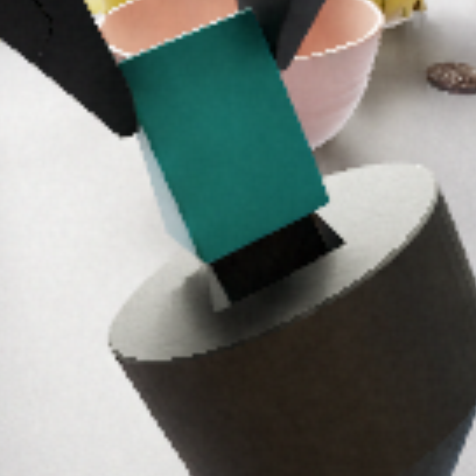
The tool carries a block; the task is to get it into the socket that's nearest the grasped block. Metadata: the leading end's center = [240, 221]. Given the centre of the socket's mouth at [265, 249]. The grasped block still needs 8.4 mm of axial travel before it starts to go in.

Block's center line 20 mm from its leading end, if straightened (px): [198, 142]
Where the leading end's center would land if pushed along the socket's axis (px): [257, 253]
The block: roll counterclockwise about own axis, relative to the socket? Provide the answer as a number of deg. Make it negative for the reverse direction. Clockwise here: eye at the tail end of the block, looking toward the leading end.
12
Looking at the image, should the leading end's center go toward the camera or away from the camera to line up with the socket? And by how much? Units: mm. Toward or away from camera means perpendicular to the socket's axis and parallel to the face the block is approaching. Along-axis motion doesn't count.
Can't tell exactly from this view: somewhere between 7 mm toward and 5 mm away. A closer look or another angle would help.
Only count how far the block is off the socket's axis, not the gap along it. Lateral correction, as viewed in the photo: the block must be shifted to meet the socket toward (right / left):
Right
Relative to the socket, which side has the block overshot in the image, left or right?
Left
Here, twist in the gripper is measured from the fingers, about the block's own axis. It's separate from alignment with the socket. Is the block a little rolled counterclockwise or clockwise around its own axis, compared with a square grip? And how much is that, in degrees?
1° counterclockwise
